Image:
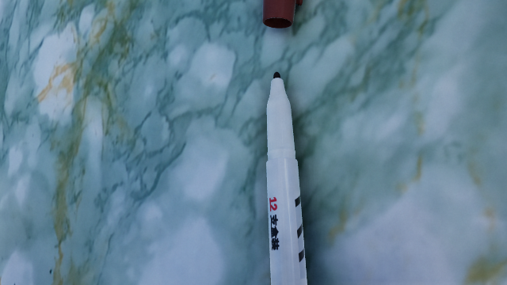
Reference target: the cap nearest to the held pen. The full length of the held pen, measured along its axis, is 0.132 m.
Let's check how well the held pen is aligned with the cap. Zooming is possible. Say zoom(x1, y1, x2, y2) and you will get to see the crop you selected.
zoom(210, 0, 390, 180)
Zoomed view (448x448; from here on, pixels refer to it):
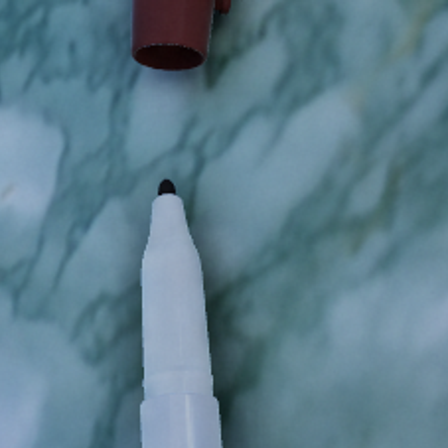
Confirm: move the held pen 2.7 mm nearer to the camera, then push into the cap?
No. Swing the held pen's tail end 6.7° to the left and 17.7° further from the camera, pivoting on its leading end. Then make that move, and push it straight in.
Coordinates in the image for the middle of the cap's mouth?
[168, 57]
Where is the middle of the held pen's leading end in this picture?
[166, 179]
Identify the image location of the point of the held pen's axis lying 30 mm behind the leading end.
[177, 383]
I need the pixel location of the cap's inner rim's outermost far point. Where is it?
[168, 69]
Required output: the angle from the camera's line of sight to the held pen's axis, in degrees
59.8°
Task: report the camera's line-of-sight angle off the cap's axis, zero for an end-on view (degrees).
69.7°
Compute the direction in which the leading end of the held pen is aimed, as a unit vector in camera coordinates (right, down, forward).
[-0.03, -0.95, 0.32]
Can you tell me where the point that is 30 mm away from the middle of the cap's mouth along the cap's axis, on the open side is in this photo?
[152, 273]
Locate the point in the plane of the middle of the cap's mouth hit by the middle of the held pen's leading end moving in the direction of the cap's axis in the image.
[174, 65]
